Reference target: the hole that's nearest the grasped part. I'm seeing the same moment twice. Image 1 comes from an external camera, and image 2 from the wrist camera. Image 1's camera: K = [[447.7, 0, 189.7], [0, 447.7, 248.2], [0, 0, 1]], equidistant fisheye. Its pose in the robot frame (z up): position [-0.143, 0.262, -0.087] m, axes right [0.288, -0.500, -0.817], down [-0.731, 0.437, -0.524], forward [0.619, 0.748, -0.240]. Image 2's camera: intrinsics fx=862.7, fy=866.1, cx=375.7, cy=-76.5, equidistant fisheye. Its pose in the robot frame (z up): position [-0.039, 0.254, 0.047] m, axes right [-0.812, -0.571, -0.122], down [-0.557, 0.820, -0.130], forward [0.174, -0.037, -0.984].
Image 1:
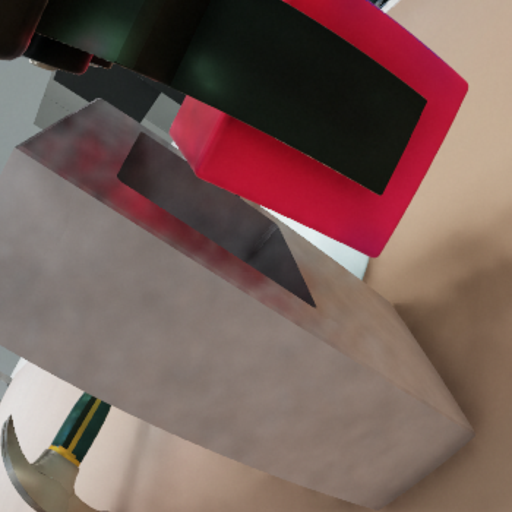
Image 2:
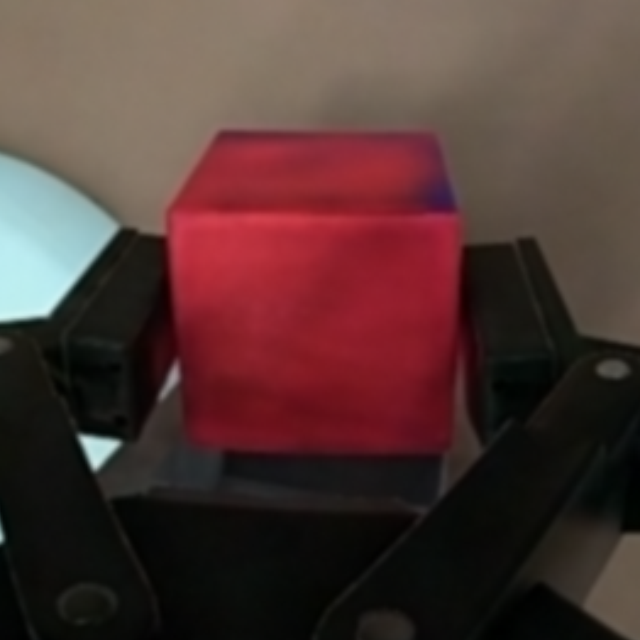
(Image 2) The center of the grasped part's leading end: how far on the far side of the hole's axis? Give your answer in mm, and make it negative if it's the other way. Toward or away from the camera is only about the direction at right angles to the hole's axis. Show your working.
Image 2: leading end at [325, 386], hole at [317, 444]
Image 1: leading end at [263, 190], hole at [217, 206]
Let g be the gap along the axis, d the offset away from image 2's camera, and s the offset to the right in image 2
s ≈ 0.5 mm
In image 2 it looks 12.6 mm out along the axis: 0.88 g + 0.47 d = 12.6
In image 1 it looks 6.8 mm across the axis (right is positive): 0.92 d + 0.38 s = 6.8
Solving: g = 10.5 mm, d = 7.2 mm
Answer: 7.2

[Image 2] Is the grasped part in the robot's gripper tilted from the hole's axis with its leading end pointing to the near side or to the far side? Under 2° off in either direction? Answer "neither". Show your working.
If it were straight, the grasped part would be seen about 66° from end-on
It's seen about 57° from end-on
Its back end leans 66 - 57 = 9° to the near side, so its leading end points to the far side
Answer: far side

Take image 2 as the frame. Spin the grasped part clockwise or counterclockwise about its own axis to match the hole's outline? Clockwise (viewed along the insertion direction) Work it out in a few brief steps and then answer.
Across its leading end, its midline runs from [208, 381] to [443, 385]
Matched to the hole, that would run from [211, 374] to [443, 393]
So it's rolled about 7° counterclockwise
Answer: clockwise

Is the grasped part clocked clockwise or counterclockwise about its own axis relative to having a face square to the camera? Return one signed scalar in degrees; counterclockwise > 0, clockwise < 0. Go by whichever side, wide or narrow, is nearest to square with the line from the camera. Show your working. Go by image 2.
Across its leading end, its midline runs from [208, 381] to [443, 385]
Square to the camera, that would run from [207, 385] to [442, 381]
So it's rolled about 4° clockwise
Answer: -4
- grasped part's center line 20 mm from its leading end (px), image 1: [298, 123]
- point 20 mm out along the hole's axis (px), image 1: [264, 146]
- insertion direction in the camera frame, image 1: [-0.58, 0.74, 0.34]
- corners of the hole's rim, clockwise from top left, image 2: [227, 375], [451, 407], [441, 529], [147, 479]
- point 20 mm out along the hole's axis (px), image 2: [325, 357]
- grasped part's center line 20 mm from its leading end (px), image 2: [322, 303]
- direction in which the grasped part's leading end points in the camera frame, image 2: [0.00, 1.00, 0.03]
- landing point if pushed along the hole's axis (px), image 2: [321, 429]
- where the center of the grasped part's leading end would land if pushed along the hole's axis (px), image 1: [239, 220]
